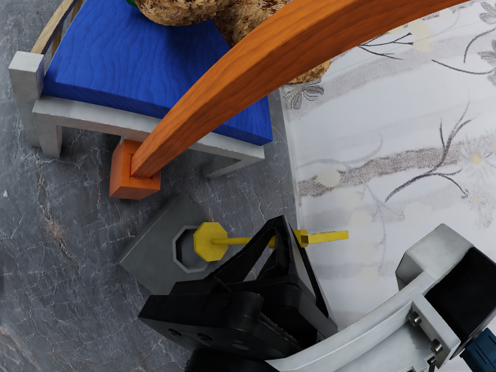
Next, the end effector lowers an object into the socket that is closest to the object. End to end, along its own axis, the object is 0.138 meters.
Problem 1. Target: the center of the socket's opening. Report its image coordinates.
x=194, y=248
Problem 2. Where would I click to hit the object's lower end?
x=210, y=241
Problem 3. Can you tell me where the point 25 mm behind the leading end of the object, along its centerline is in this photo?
x=225, y=241
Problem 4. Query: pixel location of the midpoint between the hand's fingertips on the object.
x=283, y=229
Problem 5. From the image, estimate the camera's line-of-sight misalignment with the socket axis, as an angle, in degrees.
30°
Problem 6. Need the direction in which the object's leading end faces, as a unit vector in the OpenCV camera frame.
[-0.70, 0.19, 0.69]
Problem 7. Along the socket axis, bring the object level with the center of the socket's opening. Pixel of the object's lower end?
x=207, y=241
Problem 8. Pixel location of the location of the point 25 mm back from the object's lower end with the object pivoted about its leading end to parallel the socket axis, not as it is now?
x=225, y=241
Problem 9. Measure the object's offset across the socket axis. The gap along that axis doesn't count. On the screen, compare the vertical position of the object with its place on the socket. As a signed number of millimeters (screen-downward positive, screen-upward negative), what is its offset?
-7.9 mm
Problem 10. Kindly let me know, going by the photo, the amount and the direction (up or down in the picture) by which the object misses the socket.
Up, 7.9 mm
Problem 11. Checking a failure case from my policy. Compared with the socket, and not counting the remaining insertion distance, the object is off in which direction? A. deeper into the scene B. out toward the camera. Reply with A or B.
A
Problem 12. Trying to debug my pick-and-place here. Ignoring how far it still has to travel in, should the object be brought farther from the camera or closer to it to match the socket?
Closer
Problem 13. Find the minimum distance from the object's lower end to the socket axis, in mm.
17.3 mm
